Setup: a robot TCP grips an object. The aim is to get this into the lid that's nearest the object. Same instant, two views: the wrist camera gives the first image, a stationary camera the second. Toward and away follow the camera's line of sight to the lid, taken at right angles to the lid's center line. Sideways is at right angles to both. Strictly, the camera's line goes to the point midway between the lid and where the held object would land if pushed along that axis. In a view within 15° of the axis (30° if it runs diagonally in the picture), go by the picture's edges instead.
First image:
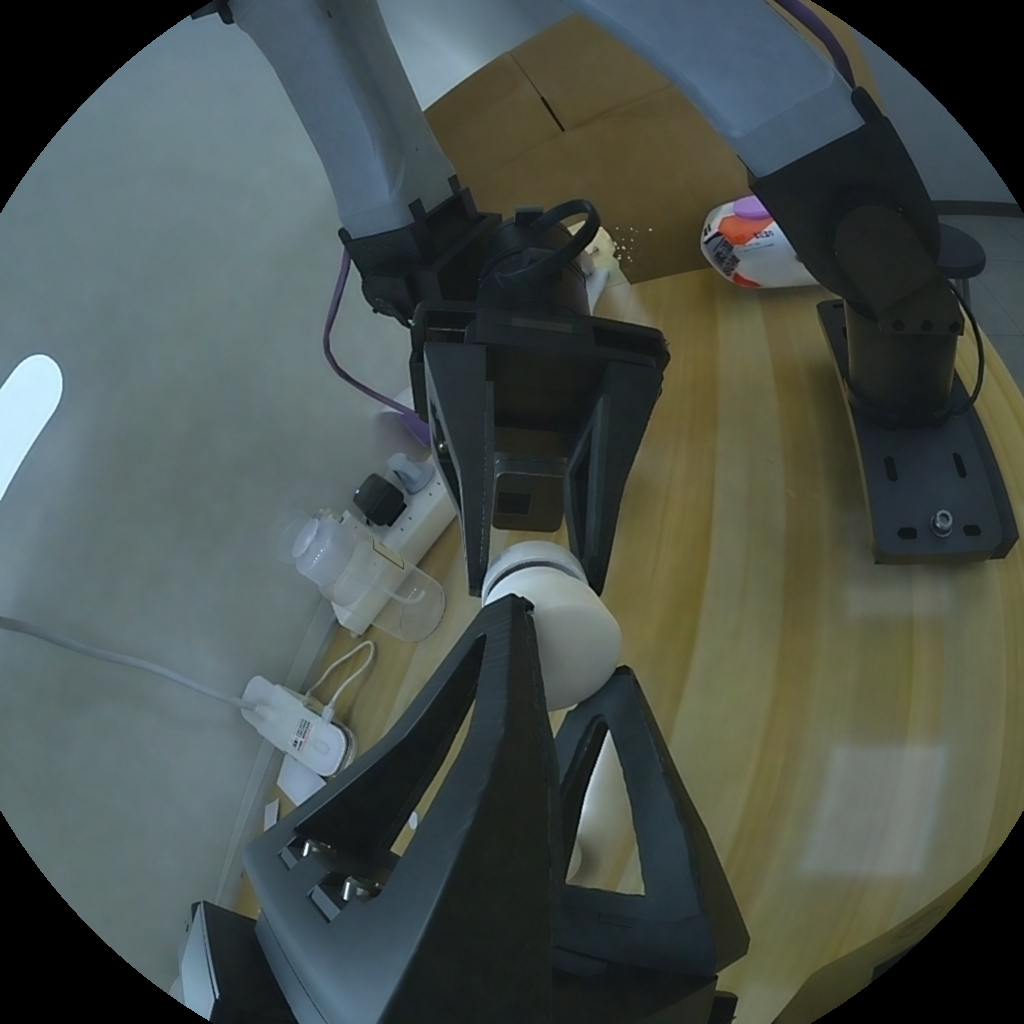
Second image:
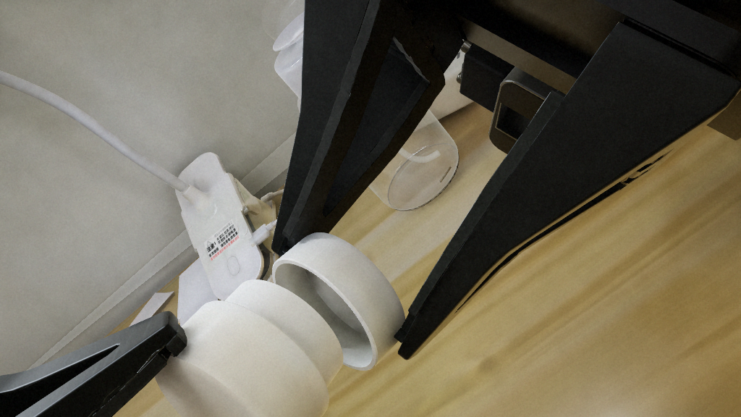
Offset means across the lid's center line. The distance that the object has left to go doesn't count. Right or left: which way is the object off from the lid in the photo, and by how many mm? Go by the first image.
Left, 1.2 mm
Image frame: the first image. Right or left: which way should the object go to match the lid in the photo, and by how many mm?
Right, 1.2 mm
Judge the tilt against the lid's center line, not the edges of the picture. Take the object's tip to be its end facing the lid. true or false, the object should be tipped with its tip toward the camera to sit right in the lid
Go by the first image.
true
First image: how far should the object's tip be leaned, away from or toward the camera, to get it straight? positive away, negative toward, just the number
-3.2°
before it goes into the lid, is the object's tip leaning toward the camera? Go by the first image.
no
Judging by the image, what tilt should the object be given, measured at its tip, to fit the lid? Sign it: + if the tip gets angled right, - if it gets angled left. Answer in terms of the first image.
10.1°
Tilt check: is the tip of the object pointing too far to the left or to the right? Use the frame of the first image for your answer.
left
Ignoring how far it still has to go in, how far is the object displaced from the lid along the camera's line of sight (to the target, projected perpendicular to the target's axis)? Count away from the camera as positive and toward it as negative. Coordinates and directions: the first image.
-3.9 mm
